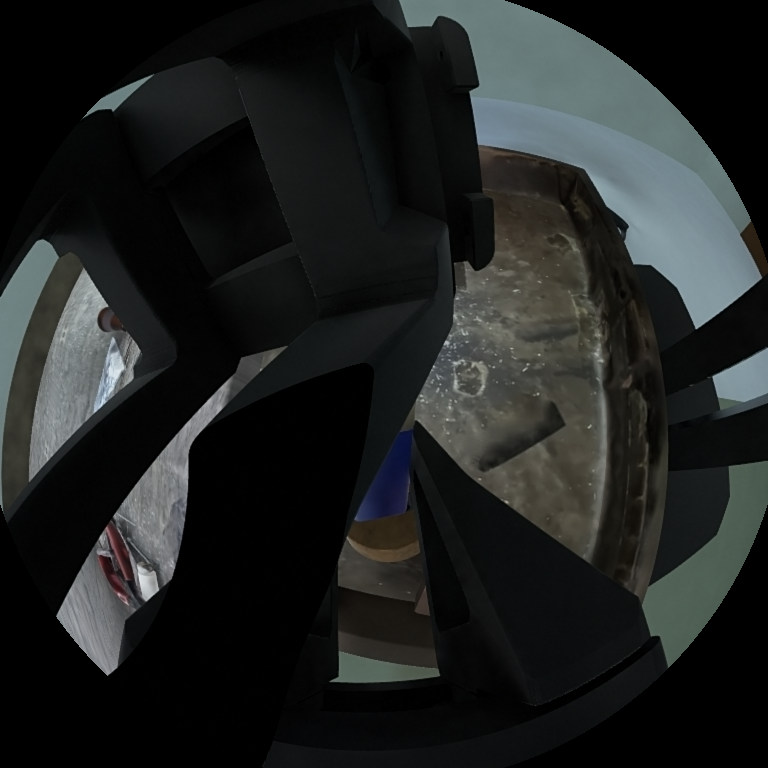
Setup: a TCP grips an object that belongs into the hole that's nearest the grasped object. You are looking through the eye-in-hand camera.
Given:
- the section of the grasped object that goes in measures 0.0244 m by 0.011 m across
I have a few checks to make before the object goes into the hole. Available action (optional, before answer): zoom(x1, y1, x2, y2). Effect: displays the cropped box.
zoom(290, 450, 430, 590)
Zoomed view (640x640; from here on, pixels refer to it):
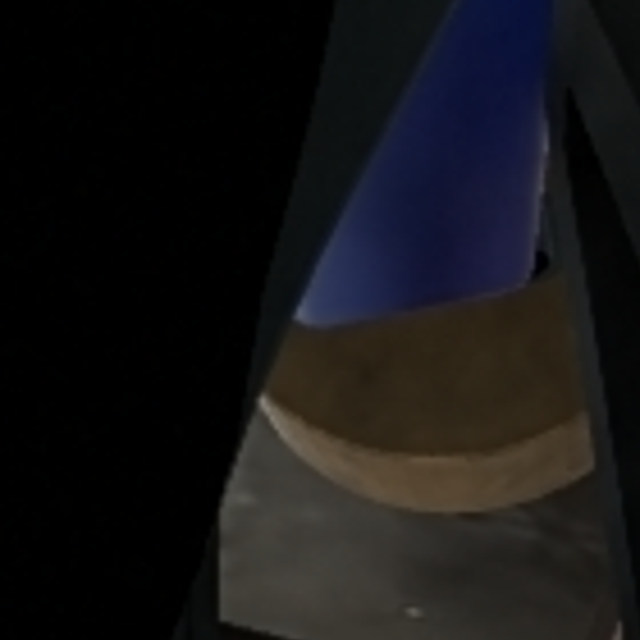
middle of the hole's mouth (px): [444, 242]
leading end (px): [405, 269]
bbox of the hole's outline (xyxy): [340, 195, 551, 288]
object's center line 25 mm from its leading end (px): [397, 155]
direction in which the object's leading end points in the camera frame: [0.01, 0.75, 0.67]
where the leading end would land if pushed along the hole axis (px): [429, 353]
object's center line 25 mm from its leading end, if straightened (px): [367, 127]

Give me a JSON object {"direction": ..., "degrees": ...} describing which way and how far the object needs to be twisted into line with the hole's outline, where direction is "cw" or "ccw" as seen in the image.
{"direction": "cw", "degrees": 11}

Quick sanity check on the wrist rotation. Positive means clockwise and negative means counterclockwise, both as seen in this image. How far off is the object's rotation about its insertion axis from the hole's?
-11°

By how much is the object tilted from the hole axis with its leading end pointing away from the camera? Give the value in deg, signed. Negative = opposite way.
8

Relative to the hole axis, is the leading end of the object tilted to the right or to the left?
left

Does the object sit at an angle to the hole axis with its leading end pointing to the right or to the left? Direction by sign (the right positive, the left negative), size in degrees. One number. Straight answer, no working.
-4

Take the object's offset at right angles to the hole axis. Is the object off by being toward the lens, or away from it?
Toward the lens, 14.3 mm.

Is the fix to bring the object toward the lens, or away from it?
Away from the lens, 14.3 mm.
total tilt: 9°
